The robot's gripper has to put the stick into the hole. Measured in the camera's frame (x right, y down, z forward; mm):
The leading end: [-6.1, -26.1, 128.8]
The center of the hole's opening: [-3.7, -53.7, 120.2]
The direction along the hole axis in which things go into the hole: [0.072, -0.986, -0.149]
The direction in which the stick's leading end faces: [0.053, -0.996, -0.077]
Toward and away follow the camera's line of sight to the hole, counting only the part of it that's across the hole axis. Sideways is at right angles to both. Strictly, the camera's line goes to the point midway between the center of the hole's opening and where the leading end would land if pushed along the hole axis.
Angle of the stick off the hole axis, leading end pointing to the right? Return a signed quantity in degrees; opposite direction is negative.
-1
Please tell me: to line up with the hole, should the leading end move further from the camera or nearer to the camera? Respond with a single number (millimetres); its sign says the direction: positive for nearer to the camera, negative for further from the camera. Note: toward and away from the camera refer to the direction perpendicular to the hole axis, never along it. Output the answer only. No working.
4
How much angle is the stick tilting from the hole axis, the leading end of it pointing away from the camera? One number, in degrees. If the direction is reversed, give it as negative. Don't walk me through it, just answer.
4
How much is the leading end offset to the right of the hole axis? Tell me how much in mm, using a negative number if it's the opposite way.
0
